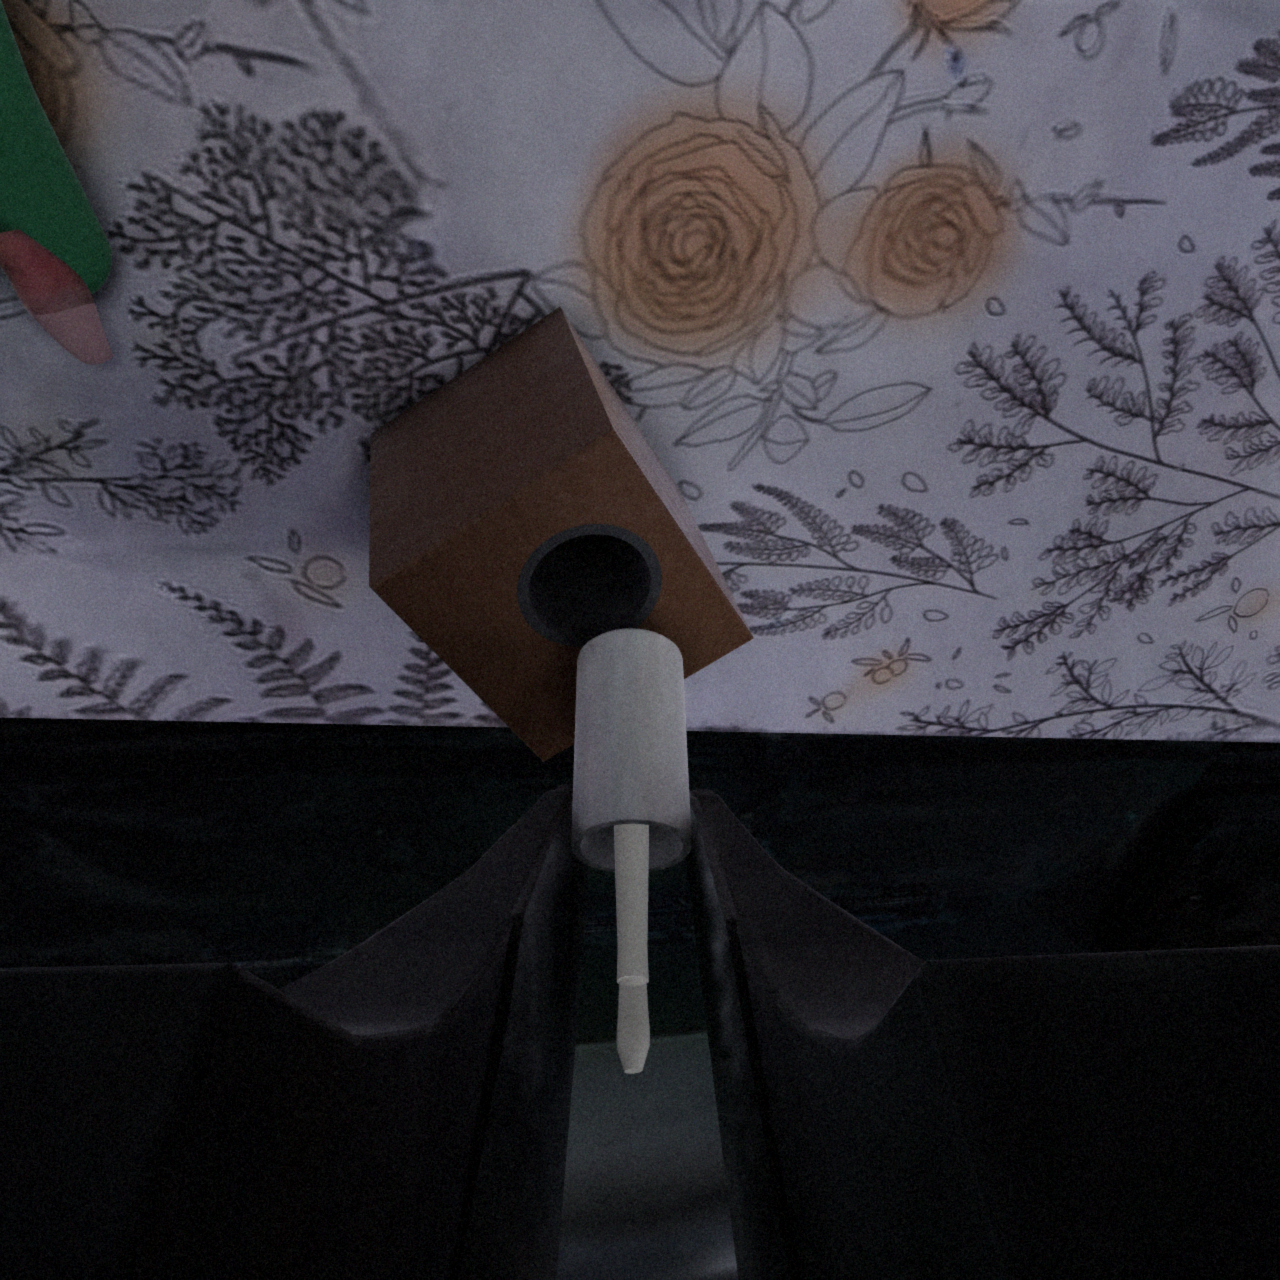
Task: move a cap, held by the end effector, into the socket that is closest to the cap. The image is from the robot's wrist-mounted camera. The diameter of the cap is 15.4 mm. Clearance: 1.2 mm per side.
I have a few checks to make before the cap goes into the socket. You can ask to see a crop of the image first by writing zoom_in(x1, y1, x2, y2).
zoom_in(340, 450, 970, 1080)
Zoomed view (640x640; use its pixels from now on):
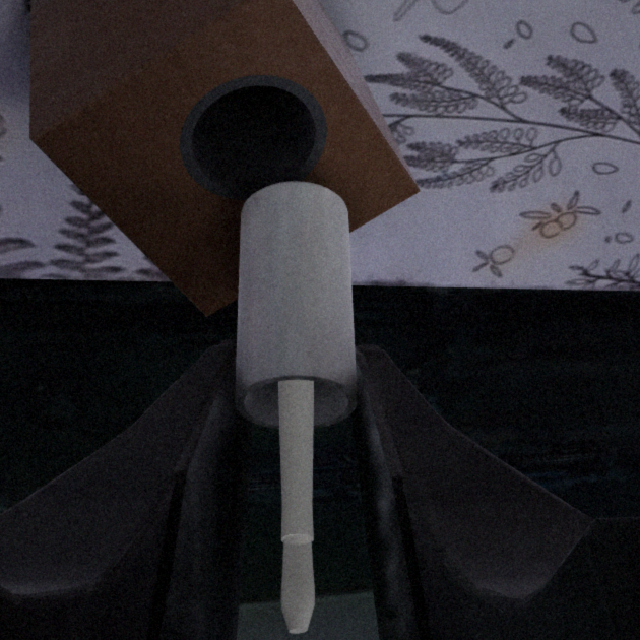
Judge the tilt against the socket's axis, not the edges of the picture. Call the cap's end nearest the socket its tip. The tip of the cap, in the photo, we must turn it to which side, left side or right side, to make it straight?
left
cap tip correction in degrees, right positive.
-14
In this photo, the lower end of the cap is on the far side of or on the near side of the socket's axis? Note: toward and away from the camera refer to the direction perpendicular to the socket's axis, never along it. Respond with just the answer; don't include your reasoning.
far side
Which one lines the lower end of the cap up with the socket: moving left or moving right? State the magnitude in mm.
left, 2.4 mm
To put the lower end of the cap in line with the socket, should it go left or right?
left
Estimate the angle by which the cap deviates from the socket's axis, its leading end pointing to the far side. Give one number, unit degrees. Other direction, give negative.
-12
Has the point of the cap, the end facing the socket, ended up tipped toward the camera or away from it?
Toward the camera
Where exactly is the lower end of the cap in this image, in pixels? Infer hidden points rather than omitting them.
(294, 211)
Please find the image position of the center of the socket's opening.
(254, 140)
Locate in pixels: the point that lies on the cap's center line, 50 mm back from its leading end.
(297, 562)
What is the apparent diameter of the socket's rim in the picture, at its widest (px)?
125 px
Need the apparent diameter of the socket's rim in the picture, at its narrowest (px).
103 px
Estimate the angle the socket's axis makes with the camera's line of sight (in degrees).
35°
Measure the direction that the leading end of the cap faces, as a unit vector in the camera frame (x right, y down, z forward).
[-0.01, -0.79, 0.62]
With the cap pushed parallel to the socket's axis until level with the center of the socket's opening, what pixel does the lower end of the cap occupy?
(286, 187)
